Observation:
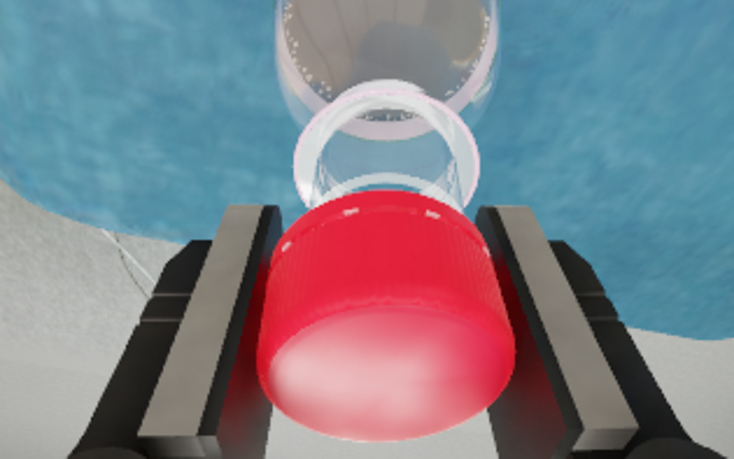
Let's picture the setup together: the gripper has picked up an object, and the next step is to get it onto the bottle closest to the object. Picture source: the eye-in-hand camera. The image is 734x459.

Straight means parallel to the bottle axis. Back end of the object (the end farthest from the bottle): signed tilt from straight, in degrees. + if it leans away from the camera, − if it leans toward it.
-3°
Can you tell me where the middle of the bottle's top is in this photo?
(386, 240)
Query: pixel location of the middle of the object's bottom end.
(380, 280)
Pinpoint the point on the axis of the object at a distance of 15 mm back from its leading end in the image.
(387, 370)
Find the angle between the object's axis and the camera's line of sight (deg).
45°
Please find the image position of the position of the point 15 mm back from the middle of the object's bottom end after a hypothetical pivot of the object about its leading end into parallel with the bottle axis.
(379, 374)
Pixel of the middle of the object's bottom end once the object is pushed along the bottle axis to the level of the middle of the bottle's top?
(381, 239)
